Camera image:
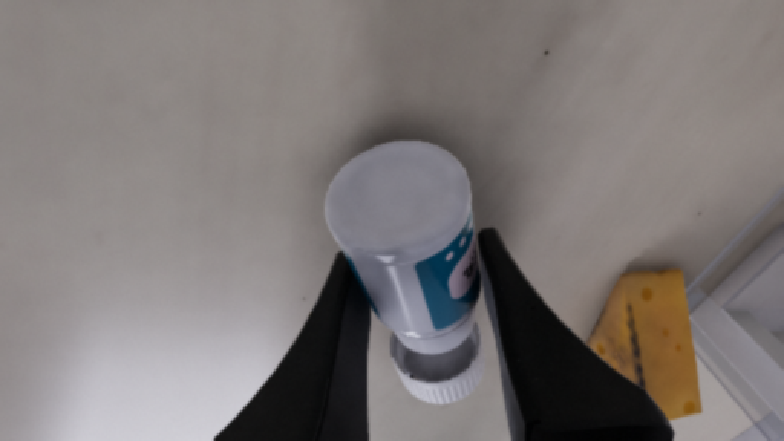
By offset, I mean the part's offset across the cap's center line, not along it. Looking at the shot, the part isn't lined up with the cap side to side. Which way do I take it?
Left
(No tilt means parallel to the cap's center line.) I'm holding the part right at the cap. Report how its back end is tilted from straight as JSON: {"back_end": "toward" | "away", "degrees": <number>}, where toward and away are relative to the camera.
{"back_end": "toward", "degrees": 8}
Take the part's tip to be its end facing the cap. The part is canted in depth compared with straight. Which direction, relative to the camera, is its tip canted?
Away from the camera
